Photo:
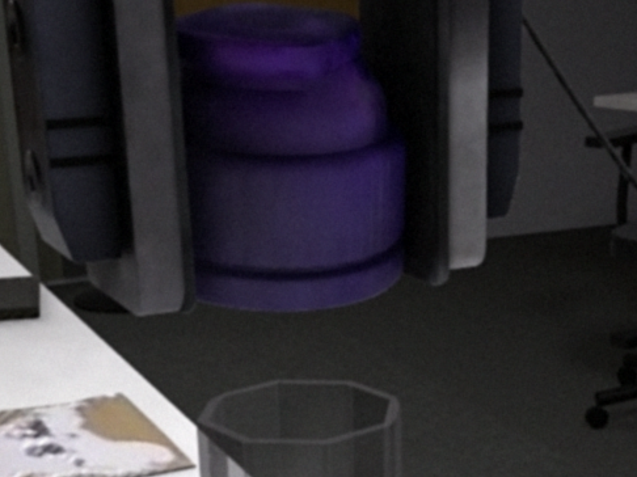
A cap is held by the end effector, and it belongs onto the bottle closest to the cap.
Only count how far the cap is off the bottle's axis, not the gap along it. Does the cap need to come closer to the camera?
No.

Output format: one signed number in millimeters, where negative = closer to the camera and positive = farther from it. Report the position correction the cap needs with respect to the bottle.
1.5

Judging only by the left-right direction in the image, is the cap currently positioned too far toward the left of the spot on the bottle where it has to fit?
Yes

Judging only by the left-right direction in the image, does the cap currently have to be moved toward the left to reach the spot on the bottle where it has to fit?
No

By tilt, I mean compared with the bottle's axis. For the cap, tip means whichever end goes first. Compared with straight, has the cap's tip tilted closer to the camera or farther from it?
Farther from the camera.

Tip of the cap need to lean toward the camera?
Yes

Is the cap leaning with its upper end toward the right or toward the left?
Its upper end is leaning toward the right.

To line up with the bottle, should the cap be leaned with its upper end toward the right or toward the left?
Its upper end should be leaned toward the left.

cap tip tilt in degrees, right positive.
-2.7
